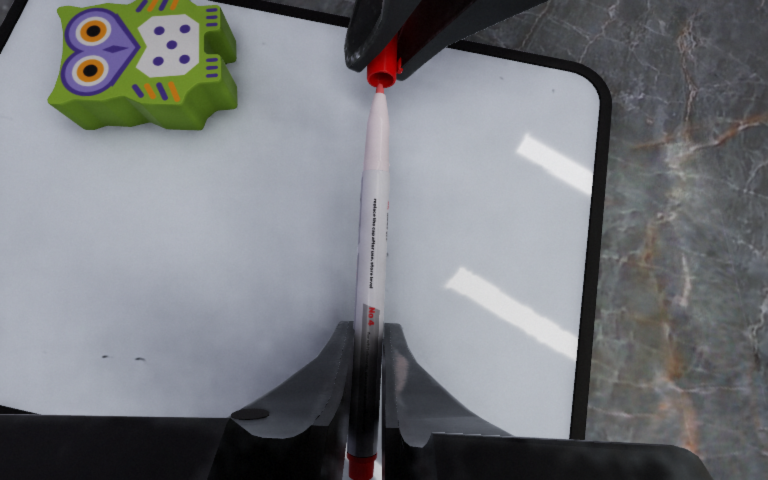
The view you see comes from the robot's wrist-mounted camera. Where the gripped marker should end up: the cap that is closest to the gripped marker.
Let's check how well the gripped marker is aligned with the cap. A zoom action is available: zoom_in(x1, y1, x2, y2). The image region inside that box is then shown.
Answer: zoom_in(330, 50, 450, 170)
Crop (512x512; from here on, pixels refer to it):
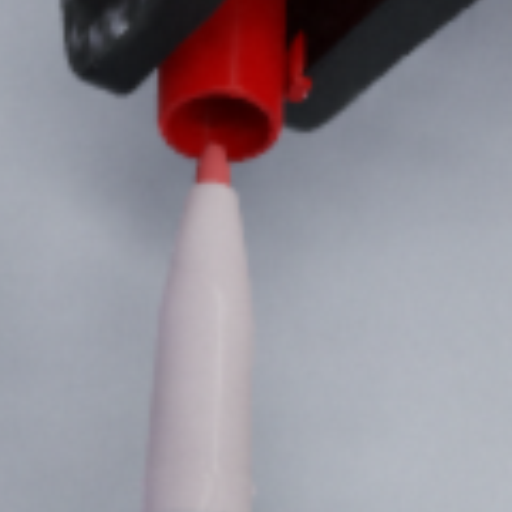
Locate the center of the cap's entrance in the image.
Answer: (219, 127)
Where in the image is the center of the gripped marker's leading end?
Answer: (215, 145)
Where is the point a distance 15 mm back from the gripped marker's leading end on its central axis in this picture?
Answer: (206, 317)
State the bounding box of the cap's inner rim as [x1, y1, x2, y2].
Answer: [166, 94, 271, 159]
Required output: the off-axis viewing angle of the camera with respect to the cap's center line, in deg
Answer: 55
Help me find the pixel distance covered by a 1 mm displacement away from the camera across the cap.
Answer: 7.3
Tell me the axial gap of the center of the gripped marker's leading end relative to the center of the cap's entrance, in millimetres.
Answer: 1.6
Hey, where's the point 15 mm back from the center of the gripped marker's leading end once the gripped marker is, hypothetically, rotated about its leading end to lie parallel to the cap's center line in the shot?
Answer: (210, 307)
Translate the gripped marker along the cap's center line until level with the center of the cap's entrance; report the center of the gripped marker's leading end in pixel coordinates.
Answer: (215, 128)
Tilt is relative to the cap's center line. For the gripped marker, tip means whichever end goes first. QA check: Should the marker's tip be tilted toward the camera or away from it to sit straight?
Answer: The tip should be tilted 8° away from the camera.
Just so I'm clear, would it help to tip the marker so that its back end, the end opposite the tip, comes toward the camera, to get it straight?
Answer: Yes
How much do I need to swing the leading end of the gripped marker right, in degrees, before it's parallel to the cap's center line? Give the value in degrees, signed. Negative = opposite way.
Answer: -1
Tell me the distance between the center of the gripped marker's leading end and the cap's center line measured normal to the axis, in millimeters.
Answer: 0.3
